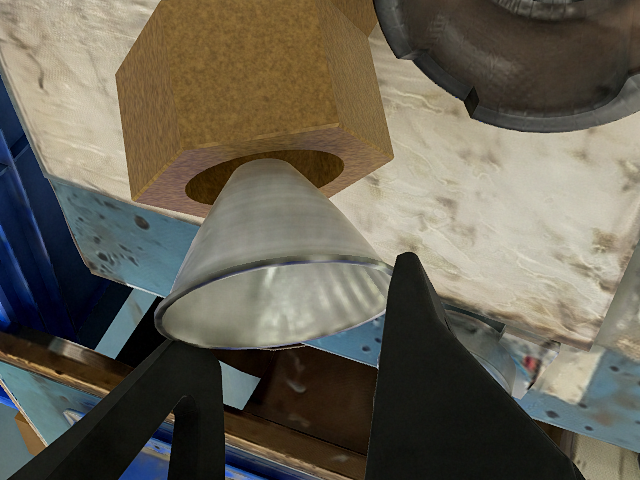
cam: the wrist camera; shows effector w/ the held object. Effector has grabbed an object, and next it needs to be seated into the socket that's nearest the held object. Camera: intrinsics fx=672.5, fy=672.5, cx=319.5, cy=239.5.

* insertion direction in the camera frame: [-0.18, -0.96, 0.21]
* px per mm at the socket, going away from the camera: 1.3

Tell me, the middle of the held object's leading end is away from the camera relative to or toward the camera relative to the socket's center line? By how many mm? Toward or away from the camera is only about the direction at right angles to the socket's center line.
toward, 10.8 mm

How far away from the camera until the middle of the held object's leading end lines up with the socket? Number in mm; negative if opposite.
10.8
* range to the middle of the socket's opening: 15.7 cm
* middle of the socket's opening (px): [265, 180]

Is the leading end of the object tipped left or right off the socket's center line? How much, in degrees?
right, 1°
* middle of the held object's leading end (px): [263, 175]

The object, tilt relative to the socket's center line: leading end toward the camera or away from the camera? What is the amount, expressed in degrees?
away, 12°
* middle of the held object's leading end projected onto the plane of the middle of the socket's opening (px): [261, 165]
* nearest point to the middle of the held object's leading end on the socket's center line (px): [267, 189]
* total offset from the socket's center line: 10.8 mm
